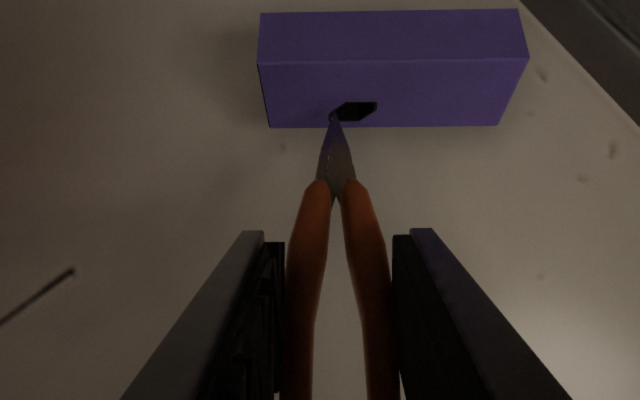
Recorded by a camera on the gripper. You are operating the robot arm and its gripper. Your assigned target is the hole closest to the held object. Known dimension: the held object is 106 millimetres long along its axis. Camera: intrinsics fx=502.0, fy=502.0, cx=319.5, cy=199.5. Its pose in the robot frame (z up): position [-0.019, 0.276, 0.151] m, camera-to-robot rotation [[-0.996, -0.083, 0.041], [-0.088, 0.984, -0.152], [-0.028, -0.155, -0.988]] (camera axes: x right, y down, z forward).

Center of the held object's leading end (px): (333, 110)
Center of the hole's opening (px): (352, 112)
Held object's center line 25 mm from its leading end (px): (335, 184)
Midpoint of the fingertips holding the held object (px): (337, 286)
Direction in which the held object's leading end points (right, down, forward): [0.00, -0.75, 0.66]
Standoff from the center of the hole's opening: 3.6 mm
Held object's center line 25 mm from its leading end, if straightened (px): (334, 200)
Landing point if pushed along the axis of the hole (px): (333, 99)
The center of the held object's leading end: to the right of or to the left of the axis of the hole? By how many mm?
4.7 mm left
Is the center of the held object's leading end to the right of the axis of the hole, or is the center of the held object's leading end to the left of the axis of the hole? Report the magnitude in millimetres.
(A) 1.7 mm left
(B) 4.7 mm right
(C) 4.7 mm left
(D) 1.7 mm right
C
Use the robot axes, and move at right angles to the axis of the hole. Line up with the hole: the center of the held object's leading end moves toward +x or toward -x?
-x
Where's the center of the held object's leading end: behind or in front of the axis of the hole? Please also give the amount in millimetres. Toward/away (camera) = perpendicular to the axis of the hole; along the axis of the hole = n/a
5.3 mm in front
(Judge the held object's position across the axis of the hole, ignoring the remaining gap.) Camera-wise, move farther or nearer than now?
Farther
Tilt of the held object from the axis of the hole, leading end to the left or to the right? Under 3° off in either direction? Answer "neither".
neither
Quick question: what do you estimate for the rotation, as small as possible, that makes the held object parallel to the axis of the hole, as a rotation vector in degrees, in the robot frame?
[-14, -1, -1]
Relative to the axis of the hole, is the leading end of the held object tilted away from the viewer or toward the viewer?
Away
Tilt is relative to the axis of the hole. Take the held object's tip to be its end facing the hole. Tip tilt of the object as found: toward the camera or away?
As found, the tip is tilted 14° away from the camera.
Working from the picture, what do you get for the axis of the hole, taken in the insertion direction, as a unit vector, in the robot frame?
[0.09, -0.94, -0.32]
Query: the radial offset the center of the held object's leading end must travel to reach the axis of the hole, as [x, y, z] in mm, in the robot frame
[-5.0, 1.3, -4.9]
